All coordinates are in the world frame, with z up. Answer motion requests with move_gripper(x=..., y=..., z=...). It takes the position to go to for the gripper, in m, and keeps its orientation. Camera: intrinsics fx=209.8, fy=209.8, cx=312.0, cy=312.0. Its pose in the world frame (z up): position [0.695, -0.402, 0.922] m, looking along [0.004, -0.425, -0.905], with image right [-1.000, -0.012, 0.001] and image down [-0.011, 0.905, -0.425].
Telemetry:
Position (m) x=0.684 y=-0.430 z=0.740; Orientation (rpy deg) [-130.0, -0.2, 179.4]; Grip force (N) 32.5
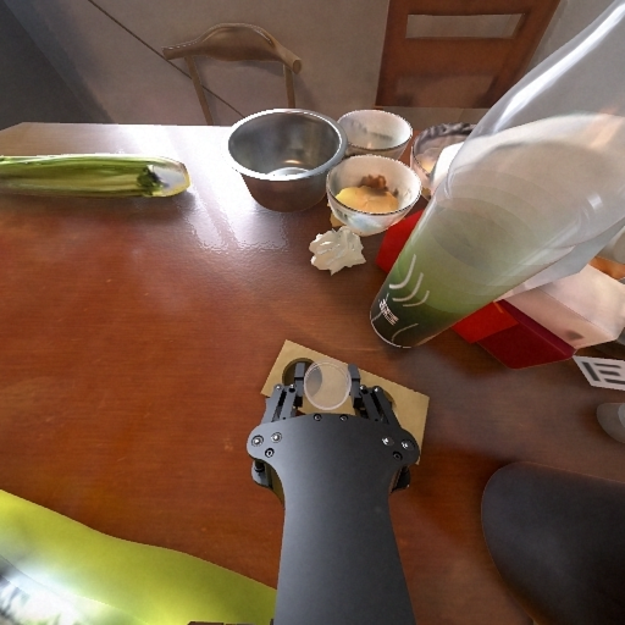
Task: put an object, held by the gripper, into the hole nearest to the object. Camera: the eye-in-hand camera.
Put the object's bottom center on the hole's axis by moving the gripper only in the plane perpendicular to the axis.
move_gripper(x=0.705, y=-0.439, z=0.740)

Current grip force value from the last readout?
32.5 N

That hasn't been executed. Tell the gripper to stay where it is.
move_gripper(x=0.684, y=-0.430, z=0.740)
